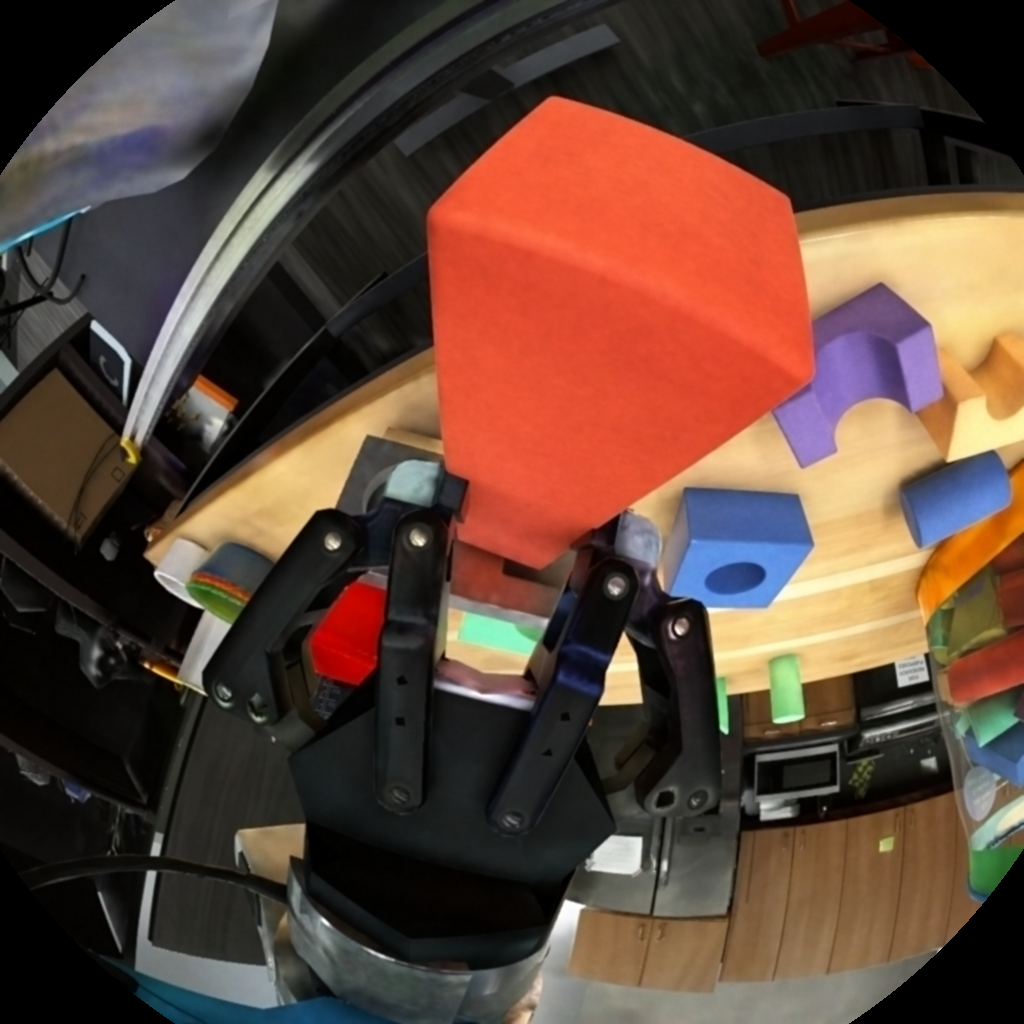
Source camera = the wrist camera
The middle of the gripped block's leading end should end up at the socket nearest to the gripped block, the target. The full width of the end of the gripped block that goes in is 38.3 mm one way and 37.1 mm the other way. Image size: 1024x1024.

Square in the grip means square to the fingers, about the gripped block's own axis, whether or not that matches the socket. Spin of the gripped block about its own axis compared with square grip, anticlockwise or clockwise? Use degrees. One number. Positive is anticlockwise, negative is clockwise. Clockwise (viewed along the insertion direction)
-6.2
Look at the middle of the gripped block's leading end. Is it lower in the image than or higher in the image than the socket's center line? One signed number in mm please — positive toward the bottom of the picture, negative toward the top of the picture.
-10
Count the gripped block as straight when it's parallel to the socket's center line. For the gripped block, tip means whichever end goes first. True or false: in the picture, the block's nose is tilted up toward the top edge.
True
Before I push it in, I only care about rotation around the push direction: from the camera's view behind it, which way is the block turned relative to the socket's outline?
Clockwise
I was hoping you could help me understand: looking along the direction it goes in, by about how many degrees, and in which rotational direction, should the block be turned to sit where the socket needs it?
6.4° counterclockwise
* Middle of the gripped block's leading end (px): (514, 513)
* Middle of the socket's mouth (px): (553, 542)
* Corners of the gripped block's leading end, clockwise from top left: (489, 458), (568, 488), (540, 571), (456, 539)
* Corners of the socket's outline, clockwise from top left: (519, 491), (598, 513), (587, 595), (500, 574)
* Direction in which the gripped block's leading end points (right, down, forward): [-0.11, 0.24, 0.97]
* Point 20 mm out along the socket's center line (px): (567, 525)
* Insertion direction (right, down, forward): [-0.20, 0.40, 0.89]
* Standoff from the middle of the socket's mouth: 5 mm
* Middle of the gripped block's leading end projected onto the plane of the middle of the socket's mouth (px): (511, 518)
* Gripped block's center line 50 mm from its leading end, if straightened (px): (546, 451)
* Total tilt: 11.7°
